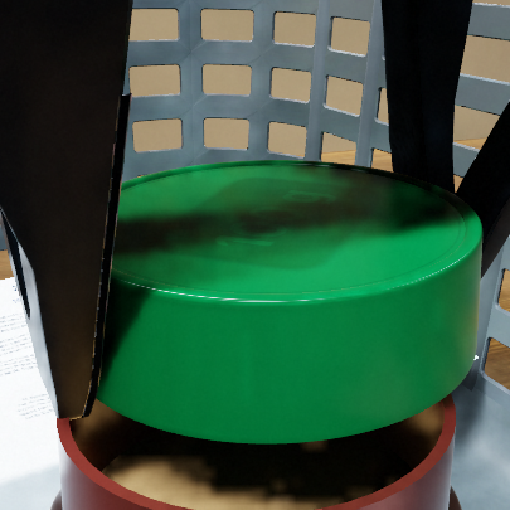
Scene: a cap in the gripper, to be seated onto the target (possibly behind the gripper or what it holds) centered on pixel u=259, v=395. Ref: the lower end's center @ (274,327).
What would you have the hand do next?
Move the cap 2 mm left and 16 mm closer to the camera. Then slide it straight on.
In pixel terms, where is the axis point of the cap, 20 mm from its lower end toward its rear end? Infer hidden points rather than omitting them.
(274,215)
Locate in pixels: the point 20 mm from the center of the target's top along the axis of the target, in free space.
(260,272)
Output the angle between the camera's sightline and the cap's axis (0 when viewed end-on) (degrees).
63.1°
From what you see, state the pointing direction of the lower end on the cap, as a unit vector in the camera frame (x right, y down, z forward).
[-0.01, 0.95, 0.32]
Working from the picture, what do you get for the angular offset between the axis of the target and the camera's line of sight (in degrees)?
60.0°
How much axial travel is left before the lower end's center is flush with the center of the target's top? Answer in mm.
4 mm
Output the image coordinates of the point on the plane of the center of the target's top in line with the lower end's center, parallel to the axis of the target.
(274,346)
